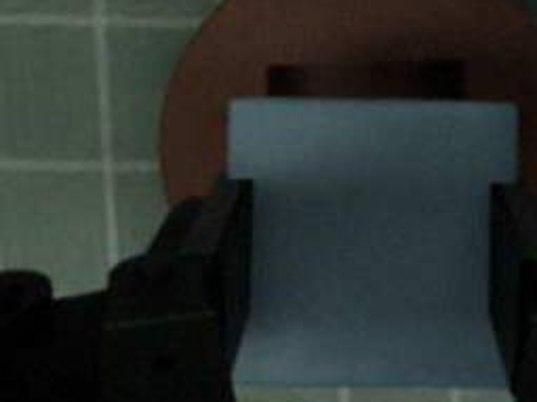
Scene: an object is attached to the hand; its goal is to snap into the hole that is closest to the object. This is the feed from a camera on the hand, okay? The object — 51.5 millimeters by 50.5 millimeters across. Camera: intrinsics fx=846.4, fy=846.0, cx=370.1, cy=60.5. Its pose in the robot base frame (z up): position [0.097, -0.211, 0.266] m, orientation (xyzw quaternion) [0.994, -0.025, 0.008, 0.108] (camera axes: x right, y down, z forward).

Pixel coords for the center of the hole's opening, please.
[368, 155]
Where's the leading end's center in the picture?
[368, 205]
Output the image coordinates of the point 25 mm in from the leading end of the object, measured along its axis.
[369, 221]
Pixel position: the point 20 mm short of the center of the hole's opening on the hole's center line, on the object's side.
[370, 179]
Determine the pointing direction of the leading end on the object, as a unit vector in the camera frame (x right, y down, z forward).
[-0.01, 0.04, 1.00]
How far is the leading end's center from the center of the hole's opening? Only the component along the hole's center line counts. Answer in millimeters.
42.6 mm
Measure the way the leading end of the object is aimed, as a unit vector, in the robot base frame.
[0.00, -0.25, -0.97]
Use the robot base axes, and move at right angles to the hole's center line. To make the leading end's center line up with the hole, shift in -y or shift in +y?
-y
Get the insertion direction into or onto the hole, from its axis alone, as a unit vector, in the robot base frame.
[0.00, 0.00, -1.00]
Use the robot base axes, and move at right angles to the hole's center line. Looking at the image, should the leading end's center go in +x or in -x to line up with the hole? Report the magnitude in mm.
0.7 mm +x
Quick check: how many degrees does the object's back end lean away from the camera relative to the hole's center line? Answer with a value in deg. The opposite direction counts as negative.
-15
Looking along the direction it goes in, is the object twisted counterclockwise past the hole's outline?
No.
